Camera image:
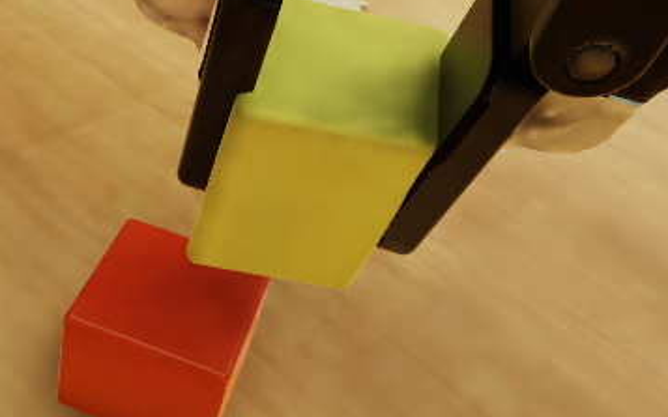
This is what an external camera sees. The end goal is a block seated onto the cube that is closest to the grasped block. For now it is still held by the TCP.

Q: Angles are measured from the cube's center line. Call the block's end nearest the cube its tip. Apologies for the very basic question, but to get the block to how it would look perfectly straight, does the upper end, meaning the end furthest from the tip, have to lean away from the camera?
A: Yes
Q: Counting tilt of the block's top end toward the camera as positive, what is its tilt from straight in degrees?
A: 8°
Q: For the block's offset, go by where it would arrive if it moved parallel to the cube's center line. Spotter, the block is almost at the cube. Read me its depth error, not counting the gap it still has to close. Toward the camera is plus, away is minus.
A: -5 mm
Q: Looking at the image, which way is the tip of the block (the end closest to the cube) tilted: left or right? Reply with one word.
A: left
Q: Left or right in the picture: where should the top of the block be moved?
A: Left
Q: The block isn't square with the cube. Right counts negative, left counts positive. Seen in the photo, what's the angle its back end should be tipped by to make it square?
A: 5°
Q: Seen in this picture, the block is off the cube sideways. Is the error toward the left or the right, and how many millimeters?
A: Toward the right, 16 mm
